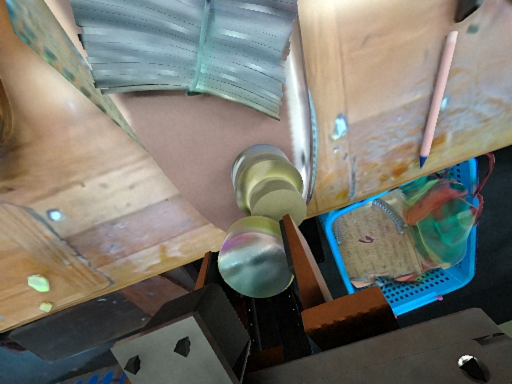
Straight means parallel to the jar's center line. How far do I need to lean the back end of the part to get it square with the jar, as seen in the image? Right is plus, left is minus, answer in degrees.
10°
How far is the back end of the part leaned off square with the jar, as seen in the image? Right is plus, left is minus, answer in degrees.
-10°
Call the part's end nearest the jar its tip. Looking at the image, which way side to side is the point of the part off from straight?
Right
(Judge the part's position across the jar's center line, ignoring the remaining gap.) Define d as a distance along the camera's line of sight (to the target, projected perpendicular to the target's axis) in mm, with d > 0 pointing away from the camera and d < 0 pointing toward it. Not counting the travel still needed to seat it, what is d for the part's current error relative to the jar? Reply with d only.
15.7
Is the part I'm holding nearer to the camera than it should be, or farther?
It's farther than it should be.
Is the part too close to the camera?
No.
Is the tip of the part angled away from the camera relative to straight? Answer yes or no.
yes
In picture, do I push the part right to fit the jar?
Yes
